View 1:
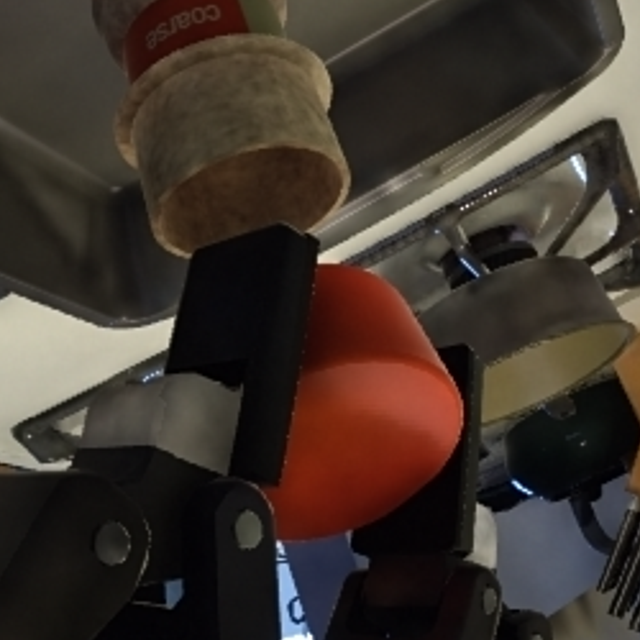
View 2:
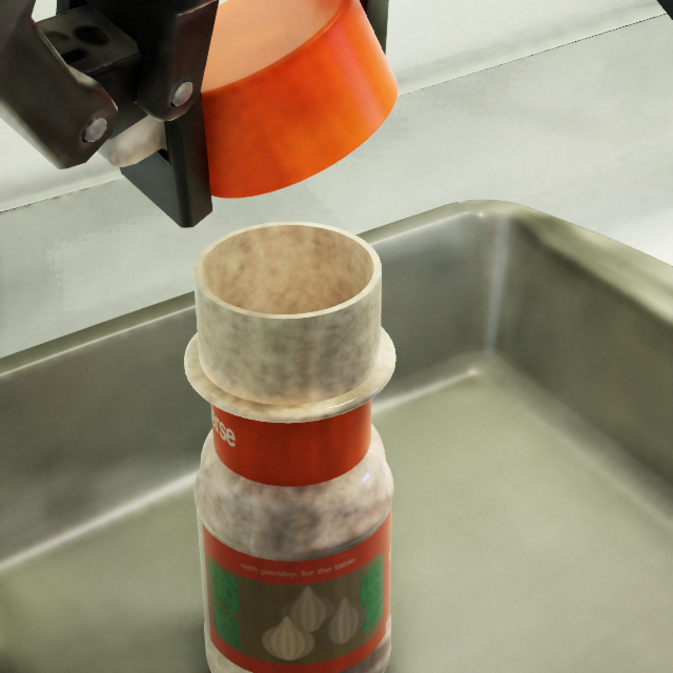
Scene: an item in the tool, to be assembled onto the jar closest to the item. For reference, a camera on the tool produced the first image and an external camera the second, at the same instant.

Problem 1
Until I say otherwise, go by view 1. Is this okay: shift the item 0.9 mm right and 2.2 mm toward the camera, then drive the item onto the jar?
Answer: Not yet. Swing the item's tail end 4 degrees left and 24 degrees away from the camera, pivoting on its leading end. Then make that move, and guide it straight on.
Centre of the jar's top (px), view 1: (252, 207)
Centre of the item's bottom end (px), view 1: (294, 363)
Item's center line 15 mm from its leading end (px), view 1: (320, 426)
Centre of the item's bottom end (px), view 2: (295, 131)
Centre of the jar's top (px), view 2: (287, 266)
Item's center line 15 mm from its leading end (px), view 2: (261, 66)
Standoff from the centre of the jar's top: 31.1 mm
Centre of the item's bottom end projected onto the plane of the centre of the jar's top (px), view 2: (298, 267)
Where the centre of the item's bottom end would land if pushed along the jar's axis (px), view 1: (249, 214)
